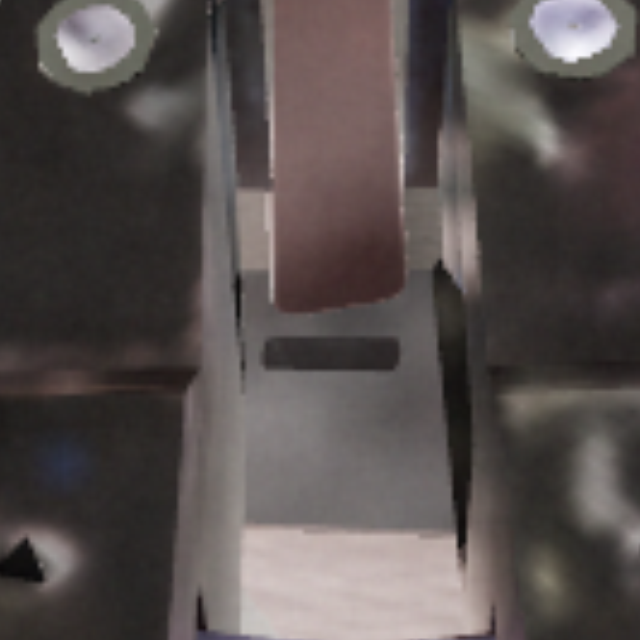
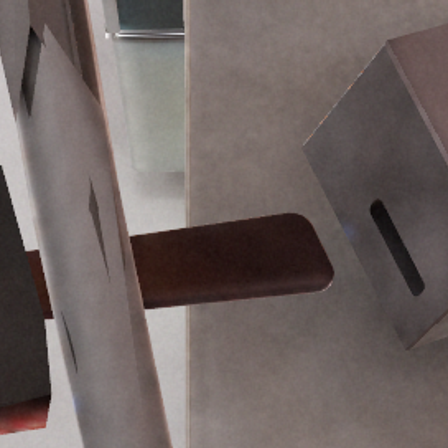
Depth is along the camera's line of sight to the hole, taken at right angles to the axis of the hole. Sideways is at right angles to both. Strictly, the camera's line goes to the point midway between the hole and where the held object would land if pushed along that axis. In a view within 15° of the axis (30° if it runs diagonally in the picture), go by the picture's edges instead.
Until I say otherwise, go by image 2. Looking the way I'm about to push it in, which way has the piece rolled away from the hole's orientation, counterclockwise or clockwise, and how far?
Counterclockwise, 16°.

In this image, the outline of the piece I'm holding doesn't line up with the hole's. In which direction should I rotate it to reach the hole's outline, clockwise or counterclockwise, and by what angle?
Clockwise, 16°.

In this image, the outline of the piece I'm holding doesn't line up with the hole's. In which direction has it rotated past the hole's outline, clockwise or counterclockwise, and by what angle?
Counterclockwise, 16°.

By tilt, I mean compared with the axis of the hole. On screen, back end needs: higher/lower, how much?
Lower, 10°

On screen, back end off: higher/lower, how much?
Higher, 10°

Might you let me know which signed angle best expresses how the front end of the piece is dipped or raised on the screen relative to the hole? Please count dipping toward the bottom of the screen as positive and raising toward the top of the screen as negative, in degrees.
+10°

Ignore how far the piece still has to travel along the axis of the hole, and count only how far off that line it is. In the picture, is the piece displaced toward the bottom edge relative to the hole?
No

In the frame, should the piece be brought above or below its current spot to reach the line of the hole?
Below

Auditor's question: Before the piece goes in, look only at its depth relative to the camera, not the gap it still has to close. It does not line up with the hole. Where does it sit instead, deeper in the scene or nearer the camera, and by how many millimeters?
Deeper in the scene, 1.6 mm

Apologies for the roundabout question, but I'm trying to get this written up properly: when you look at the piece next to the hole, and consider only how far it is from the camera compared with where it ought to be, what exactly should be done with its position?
Move it closer to the camera

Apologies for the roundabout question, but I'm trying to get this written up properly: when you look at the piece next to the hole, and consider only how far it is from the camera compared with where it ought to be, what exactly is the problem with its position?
It's too far from the camera

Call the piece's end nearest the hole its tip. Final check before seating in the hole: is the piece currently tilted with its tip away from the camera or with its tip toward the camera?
It is tilted with its tip 6° toward the camera.

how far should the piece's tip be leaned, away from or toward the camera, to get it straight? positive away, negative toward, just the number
+6°
